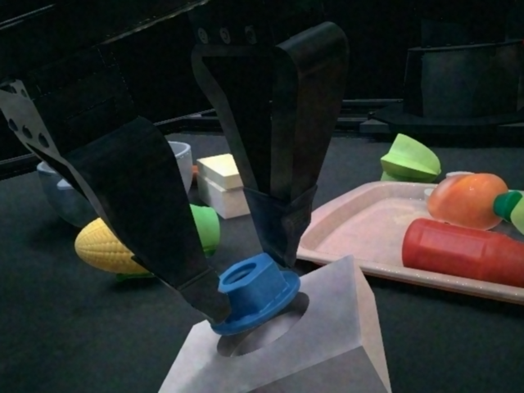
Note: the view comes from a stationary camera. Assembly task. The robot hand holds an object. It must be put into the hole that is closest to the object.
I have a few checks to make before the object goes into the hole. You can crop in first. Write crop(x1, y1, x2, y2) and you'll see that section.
crop(160, 203, 350, 393)
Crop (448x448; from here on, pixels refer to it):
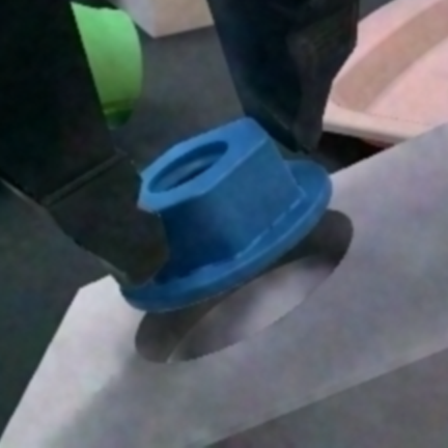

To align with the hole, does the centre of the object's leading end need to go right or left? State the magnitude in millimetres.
1.3 mm left

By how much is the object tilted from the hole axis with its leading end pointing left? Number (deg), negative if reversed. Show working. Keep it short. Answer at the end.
Leading end at [229, 238]
10 mm back along its center line: [196, 181]
If it were straight, that would be at [195, 181]
The difference has a component of 0.5 px right
At about 7.0 px/mm, that's 0.5 / 7.0 = 0.1 mm
Its tail end leans asin(0.1 / 10) = 1° that way, so its leading end points left
Final answer: 1

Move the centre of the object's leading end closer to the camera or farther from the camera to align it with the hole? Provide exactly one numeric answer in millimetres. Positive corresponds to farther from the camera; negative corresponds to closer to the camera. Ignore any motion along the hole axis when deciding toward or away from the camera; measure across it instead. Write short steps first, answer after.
Leading end at [229, 238], hole at [243, 281]
Gap along the axis ≈ 5.2 mm
Pushed straight in, it lands at [246, 268]
Its miss has a component of 9.1 px farther from the camera
Scale that way ≈ 2.54 px/mm
Offset = 9.1 / 2.54 = 3.6 mm
Final answer: -3.6

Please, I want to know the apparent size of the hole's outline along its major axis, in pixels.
250

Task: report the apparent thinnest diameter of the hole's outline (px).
92

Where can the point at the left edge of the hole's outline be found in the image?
[135, 347]

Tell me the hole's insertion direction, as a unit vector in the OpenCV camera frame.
[0.48, 0.86, 0.16]

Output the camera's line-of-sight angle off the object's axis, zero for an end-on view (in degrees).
70
